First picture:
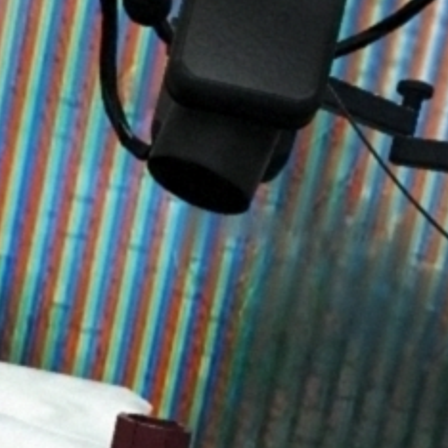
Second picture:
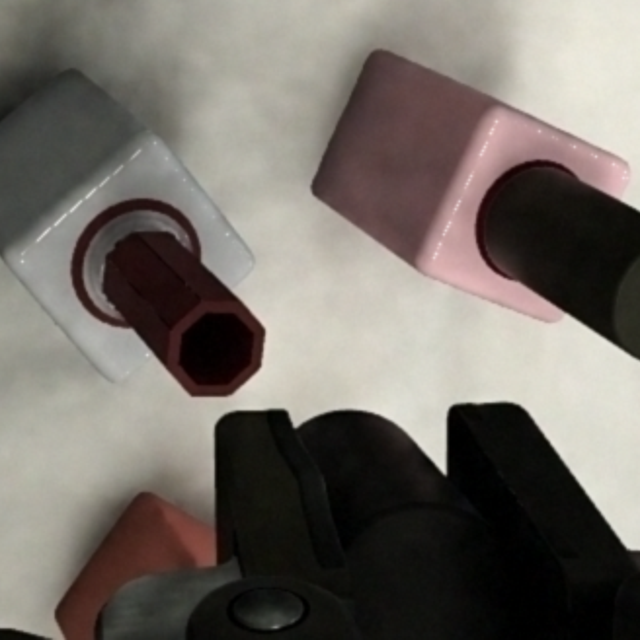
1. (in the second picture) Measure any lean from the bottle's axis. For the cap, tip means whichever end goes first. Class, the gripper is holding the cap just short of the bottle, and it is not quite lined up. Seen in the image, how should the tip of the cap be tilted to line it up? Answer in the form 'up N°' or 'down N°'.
up 11°

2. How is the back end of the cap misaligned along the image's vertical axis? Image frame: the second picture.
Tilted up

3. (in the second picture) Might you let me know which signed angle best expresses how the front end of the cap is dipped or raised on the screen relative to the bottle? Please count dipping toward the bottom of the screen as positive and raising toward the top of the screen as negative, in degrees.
+11°

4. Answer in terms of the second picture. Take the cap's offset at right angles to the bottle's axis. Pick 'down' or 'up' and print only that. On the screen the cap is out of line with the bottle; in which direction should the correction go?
up

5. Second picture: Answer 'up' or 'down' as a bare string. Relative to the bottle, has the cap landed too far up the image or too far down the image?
down

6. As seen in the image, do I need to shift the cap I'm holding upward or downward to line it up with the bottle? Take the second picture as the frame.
upward

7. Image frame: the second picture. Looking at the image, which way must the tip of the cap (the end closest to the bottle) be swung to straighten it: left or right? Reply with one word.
left

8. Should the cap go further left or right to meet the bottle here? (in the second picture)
left

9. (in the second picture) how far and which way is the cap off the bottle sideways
0.9 mm right
